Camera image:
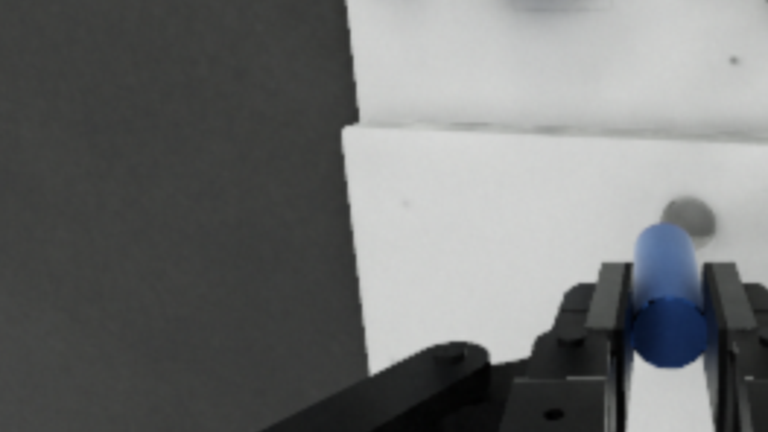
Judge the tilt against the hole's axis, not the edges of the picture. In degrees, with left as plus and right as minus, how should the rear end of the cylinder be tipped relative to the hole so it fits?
+15°

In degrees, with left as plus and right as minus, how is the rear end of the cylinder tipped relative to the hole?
-15°

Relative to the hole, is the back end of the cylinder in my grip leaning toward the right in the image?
Yes
